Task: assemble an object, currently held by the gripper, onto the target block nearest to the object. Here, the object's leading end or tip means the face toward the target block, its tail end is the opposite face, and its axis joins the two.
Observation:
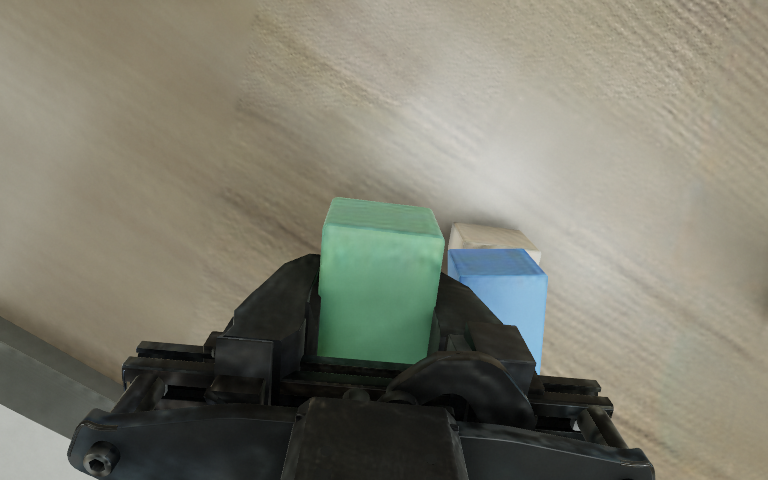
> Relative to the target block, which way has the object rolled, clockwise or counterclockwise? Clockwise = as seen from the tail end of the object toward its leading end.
clockwise

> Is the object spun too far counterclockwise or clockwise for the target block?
Clockwise

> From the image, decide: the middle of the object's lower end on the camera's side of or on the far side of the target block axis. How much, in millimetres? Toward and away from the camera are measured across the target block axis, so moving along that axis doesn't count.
camera's side, 34.9 mm

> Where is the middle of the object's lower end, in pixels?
[373, 293]

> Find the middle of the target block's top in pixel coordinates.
[500, 358]

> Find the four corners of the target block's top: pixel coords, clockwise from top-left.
[458, 276], [549, 273], [539, 433], [456, 435]

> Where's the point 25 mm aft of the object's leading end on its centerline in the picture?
[372, 331]

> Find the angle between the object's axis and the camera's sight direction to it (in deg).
23°

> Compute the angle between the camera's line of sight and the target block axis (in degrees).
32°

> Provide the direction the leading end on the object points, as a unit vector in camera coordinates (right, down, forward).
[-0.02, -0.30, 0.95]

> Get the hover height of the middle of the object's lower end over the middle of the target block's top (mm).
5.6 mm

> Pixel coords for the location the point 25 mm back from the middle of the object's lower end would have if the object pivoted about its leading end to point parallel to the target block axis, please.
[372, 330]

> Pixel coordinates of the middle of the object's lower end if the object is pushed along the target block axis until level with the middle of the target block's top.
[373, 286]
